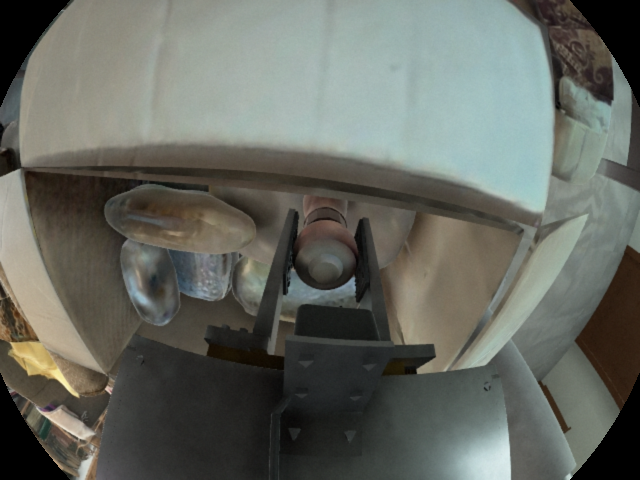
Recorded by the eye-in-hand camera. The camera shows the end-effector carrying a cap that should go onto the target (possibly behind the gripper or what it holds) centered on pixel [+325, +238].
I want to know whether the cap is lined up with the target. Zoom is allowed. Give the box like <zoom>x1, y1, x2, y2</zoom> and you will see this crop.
<zoom>270, 180, 390, 300</zoom>
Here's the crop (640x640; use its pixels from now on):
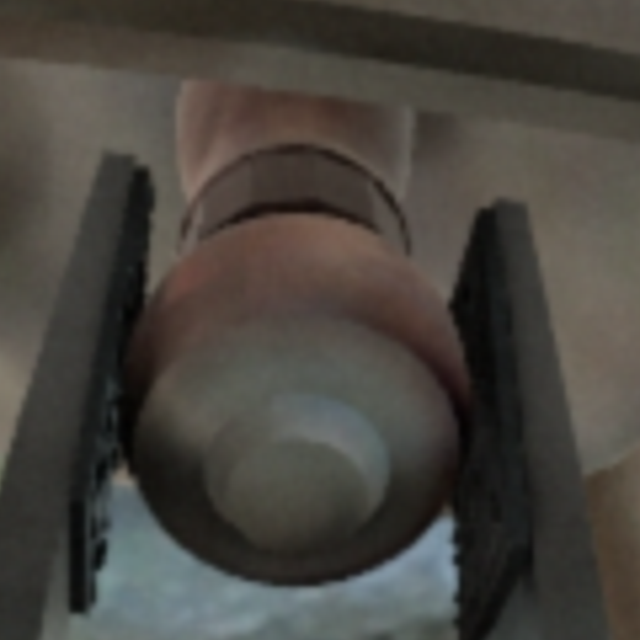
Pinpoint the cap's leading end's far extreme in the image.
(294, 486)
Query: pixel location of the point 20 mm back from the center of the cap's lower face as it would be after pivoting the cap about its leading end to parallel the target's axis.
(294, 441)
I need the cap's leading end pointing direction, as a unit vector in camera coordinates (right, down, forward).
[0.01, -0.46, 0.89]
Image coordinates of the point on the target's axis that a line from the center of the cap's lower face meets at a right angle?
(292, 393)
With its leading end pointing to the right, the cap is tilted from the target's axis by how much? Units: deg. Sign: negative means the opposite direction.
-1
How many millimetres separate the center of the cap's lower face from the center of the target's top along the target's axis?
24 mm
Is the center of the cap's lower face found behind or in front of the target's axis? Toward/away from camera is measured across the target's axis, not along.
in front
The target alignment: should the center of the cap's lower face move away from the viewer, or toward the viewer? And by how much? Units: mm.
5 mm away
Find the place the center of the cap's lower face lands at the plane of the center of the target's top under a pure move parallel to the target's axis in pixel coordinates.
(295, 278)
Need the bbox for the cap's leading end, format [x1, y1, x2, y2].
[138, 211, 450, 486]
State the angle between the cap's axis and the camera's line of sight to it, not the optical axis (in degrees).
29
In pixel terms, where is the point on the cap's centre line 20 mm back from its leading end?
(296, 444)
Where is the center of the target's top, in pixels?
(293, 311)
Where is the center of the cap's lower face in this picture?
(294, 357)
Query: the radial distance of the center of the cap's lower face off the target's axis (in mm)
5
